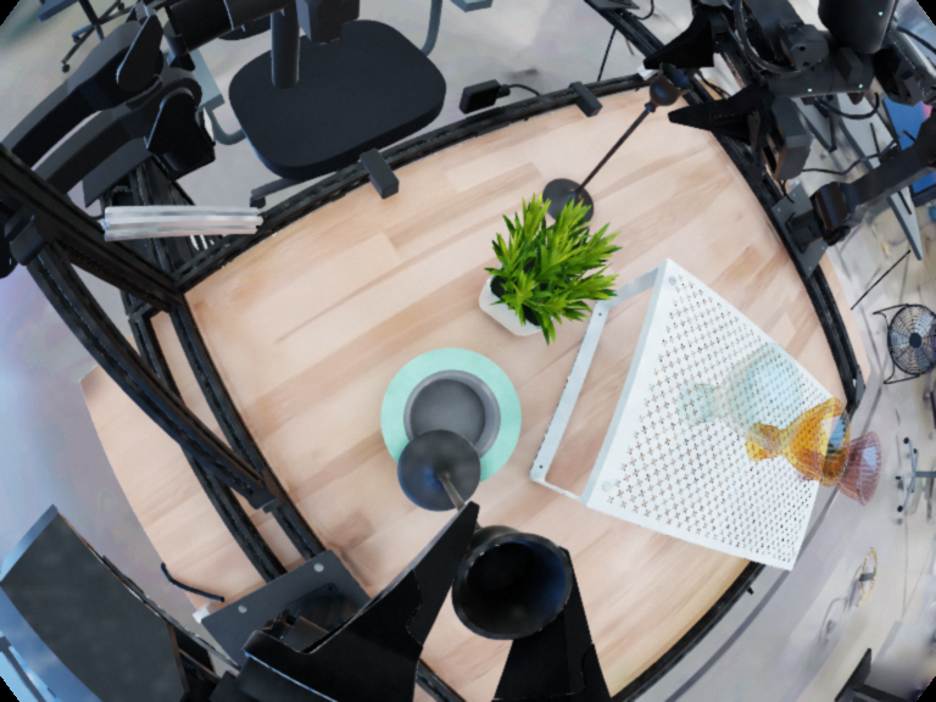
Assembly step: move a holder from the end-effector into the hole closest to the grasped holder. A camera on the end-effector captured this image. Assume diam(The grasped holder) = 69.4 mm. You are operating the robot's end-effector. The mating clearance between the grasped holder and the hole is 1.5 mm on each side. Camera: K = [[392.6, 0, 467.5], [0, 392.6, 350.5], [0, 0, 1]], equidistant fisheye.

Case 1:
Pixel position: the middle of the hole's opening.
(452, 418)

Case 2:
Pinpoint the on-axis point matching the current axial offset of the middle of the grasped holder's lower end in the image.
(453, 418)

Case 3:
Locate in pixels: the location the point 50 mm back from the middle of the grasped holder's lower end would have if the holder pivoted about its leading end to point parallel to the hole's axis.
(447, 481)

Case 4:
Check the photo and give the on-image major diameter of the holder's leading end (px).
83 px

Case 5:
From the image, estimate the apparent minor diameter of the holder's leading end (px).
81 px

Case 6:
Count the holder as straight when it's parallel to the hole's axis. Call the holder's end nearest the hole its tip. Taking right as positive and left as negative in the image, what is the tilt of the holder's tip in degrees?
2°

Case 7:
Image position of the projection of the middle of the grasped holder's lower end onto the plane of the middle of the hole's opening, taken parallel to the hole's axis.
(438, 470)

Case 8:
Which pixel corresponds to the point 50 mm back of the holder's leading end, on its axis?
(445, 480)

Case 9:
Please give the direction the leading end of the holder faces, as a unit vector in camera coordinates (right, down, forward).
[-0.16, 0.16, 0.98]

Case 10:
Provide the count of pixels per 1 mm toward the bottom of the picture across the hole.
1.2

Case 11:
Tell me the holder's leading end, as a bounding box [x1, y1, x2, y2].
[397, 429, 480, 510]

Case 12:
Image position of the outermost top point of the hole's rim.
(453, 375)

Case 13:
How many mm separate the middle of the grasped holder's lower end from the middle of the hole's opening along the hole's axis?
Hard to tell from nearly end-on: roughly 0 to 27 mm. A look from the side would settle it.

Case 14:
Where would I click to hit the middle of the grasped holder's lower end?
(439, 470)

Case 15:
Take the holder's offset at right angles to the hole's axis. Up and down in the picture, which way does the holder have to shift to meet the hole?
Up

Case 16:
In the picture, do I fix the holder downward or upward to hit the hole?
Fix it upward in the picture.

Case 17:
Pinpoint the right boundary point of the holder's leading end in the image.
(480, 469)
